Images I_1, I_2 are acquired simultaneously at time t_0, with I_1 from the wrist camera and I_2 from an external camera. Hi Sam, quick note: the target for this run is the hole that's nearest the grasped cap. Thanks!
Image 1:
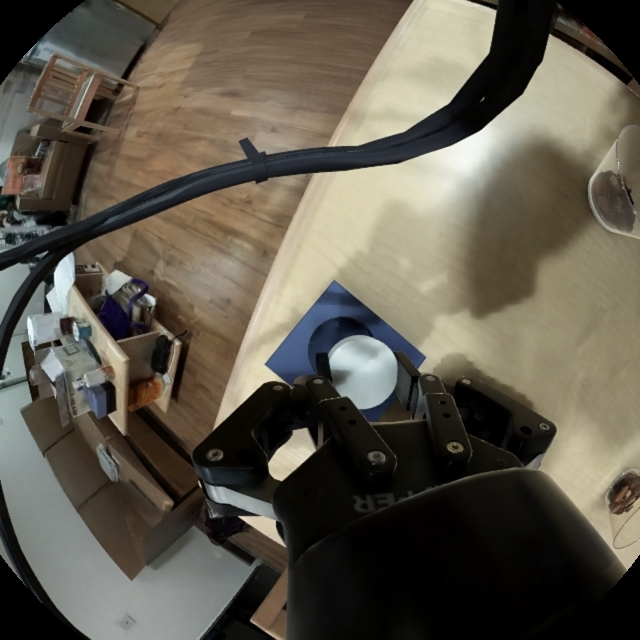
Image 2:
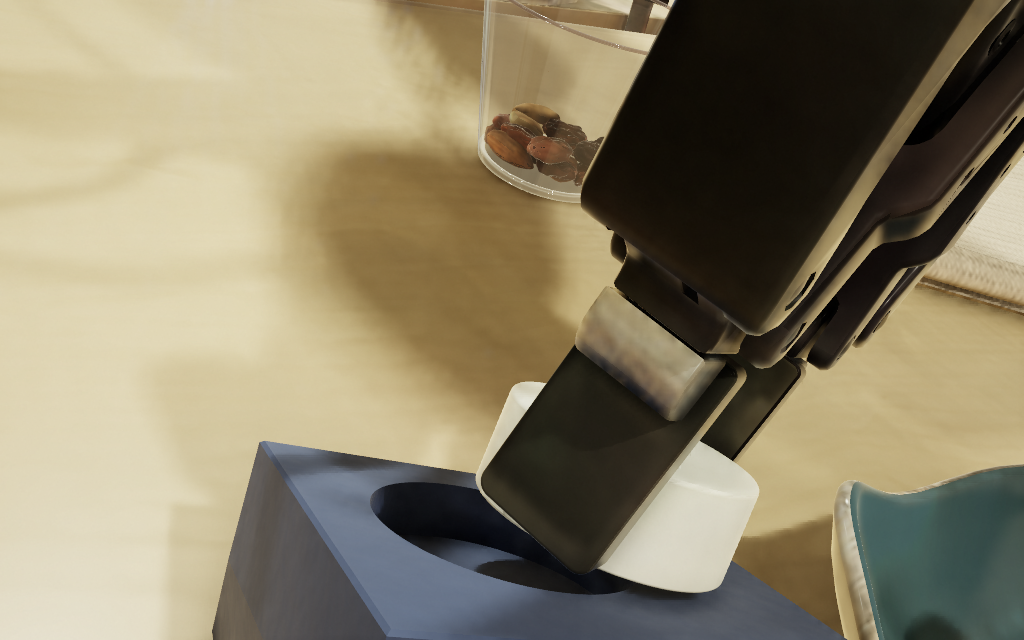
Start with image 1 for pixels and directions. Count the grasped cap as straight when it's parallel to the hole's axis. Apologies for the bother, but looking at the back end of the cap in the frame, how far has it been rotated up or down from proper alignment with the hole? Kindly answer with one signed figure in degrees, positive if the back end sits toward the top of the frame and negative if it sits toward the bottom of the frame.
-5.8°
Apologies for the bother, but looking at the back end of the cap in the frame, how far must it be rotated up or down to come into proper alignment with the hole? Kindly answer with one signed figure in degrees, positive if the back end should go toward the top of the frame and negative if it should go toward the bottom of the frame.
+5.8°
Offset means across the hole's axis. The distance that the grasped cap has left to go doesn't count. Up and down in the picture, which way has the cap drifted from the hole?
Down
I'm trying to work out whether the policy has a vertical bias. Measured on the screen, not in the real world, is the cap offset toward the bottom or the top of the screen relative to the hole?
Bottom
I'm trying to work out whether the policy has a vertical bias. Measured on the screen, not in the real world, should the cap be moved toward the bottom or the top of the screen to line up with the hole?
Top
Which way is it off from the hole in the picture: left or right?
Right
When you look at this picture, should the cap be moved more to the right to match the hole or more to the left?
left
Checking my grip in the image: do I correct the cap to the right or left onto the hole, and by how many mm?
Left, 10 mm
